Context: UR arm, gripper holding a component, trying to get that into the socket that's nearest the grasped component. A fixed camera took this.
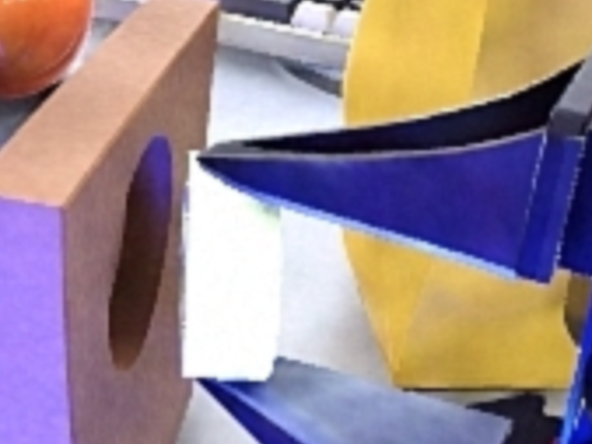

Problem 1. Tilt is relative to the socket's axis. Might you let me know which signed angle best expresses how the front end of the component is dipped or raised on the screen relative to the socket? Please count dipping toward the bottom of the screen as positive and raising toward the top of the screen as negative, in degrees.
+7°
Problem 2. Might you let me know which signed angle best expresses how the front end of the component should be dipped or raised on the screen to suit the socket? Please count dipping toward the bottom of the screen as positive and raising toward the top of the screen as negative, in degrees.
-7°
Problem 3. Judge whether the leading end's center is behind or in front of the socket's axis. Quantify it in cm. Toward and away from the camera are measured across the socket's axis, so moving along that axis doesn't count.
Hard to tell from this view: somewhere between 0.80 cm in front and 0.60 cm behind. A closer look or another angle would help.
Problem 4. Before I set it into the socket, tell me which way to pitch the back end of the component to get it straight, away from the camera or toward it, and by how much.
Toward the camera by 12°
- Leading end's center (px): [182, 263]
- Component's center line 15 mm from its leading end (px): [254, 265]
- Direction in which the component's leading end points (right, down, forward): [-0.92, -0.03, -0.38]
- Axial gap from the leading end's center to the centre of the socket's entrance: 0.88 cm
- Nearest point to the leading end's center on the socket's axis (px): [183, 260]
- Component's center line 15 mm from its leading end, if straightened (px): [253, 275]
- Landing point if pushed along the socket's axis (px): [141, 256]
